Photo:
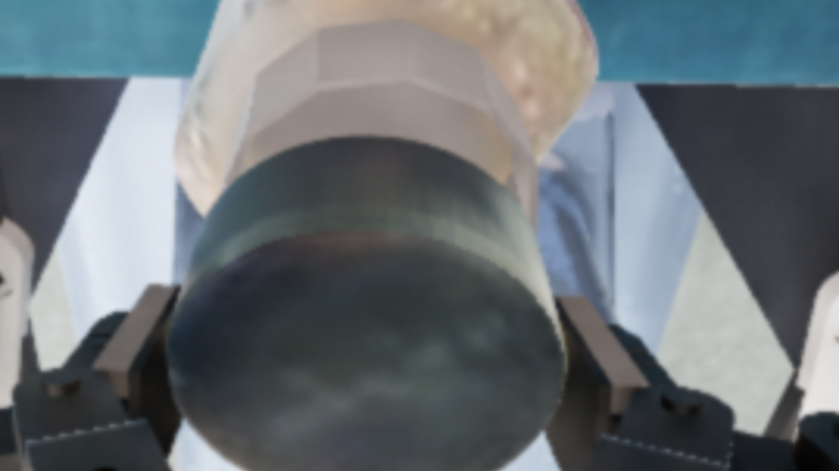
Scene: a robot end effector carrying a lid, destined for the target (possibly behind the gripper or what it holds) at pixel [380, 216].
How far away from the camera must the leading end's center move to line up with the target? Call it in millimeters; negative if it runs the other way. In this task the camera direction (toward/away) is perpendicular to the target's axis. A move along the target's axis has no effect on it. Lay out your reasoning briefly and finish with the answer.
Leading end at (365, 282), target at (380, 216)
Gap along the axis ≈ 3.6 mm
Pushed straight on, it lands at (365, 269)
Its miss has a component of 52.1 px away from the camera
Scale that way ≈ 4.52 px/mm
Offset = 52.1 / 4.52 = 11.5 mm
Final answer: -11.5

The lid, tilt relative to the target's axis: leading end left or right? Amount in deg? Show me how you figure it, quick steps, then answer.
Leading end at (365, 282)
20 mm back along its center line: (364, 366)
If it were straight, that would be at (367, 365)
The difference has a component of 2.7 px left
At about 6.37 px/mm, that's 2.7 / 6.37 = 0.4 mm
Its rear end leans asin(0.4 / 20) = 1° that way, so its leading end points right
Final answer: right, 1°
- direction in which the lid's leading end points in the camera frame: [0.04, -0.58, 0.81]
